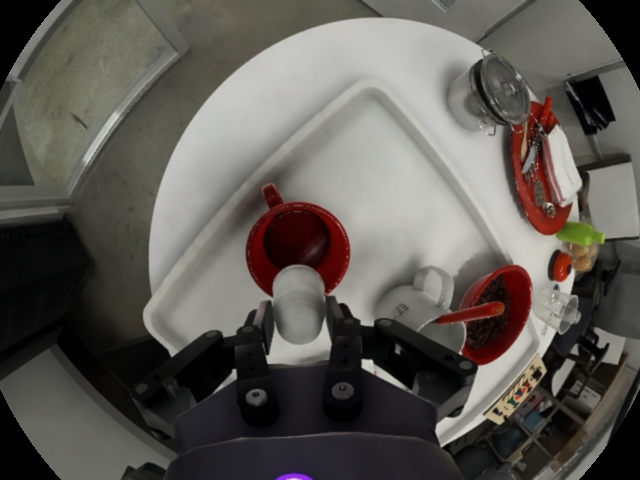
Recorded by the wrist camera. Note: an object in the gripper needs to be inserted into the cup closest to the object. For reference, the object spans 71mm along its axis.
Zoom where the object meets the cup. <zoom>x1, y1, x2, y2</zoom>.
<zoom>160, 170, 390, 400</zoom>
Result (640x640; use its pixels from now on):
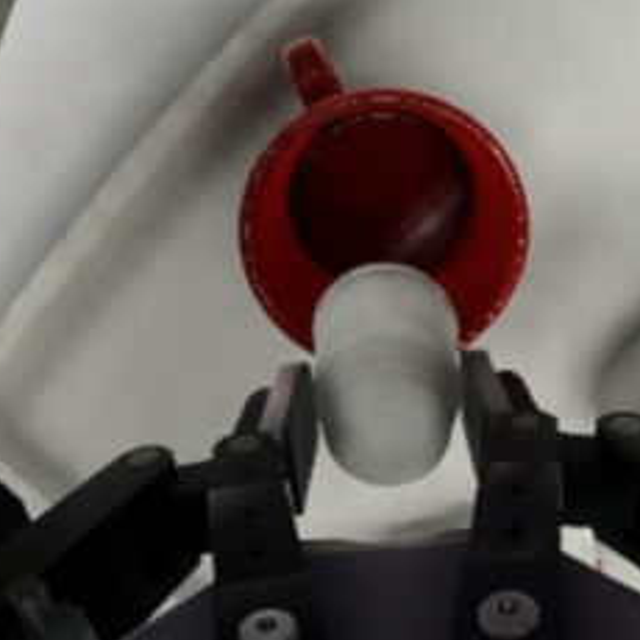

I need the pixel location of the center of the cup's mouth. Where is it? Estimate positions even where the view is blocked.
(385, 238)

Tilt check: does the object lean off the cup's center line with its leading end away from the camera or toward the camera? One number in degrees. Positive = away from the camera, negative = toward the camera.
0

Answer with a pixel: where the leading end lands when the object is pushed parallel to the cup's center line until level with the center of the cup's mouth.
(385, 329)

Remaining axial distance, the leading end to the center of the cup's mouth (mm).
Unclear from nearly end-on: probably 0 to 19 mm. A side view would help.

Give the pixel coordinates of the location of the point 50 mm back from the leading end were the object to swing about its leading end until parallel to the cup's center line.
(388, 399)

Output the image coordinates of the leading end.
(385, 331)

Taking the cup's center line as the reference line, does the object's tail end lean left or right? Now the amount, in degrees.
0°

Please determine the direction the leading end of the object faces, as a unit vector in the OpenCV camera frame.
[-0.09, -0.15, 0.98]

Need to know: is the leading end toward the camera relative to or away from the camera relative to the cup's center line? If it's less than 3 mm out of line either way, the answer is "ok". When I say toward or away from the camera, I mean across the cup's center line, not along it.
away

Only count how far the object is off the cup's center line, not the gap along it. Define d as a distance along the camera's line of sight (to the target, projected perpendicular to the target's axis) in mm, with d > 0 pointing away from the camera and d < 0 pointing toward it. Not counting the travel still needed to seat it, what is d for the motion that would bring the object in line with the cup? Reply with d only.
-29.5

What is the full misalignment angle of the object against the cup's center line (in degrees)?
0°
